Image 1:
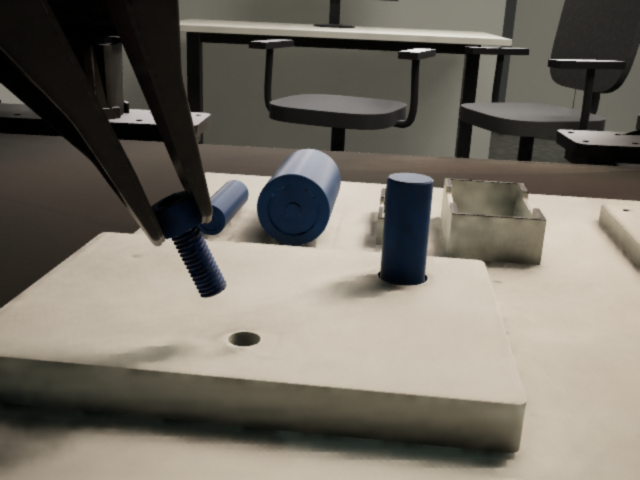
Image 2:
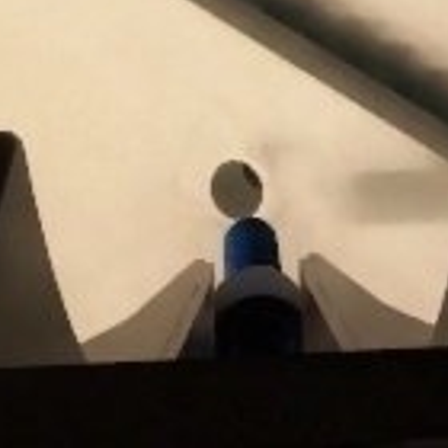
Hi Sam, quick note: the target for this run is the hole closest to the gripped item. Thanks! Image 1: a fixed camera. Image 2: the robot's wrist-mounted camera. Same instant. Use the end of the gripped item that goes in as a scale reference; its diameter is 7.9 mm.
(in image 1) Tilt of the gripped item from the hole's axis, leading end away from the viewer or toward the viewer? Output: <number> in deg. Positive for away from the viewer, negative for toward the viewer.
+1
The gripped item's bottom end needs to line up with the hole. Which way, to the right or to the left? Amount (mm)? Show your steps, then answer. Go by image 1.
Leading end at [214, 290], hole at [244, 338]
Gap along the axis ≈ 14.5 mm
Pushed straight in, it lands at [214, 338]
Its miss has a component of 29.7 px to the left
Scale that way ≈ 3.6 px/mm
Offset = 29.7 / 3.6 = 8.2 mm
Final answer: 8.2 mm right
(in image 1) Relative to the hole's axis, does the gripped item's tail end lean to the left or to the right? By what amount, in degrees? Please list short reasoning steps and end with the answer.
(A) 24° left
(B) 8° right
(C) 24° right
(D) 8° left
Leading end at [214, 290]
20 mm back along its center line: [182, 227]
If it were straight, that would be at [213, 220]
The difference has a component of 31.6 px to the left
At about 3.84 px/mm, that's 31.6 / 3.84 = 8.2 mm
Its tail end leans asin(8.2 / 20) = 24° that way, so its leading end points to the right
Final answer: A
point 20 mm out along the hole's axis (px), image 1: [244, 271]
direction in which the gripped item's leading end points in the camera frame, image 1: [0.37, 0.86, 0.36]
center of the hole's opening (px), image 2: [236, 190]
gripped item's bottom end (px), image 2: [249, 243]
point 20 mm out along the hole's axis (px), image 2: [183, 233]
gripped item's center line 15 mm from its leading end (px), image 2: [255, 294]
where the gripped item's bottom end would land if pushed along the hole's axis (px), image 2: [283, 210]
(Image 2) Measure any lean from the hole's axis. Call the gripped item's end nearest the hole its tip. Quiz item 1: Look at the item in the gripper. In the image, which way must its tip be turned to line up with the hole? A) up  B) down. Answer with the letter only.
B
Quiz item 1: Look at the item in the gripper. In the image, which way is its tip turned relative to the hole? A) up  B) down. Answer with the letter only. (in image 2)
A
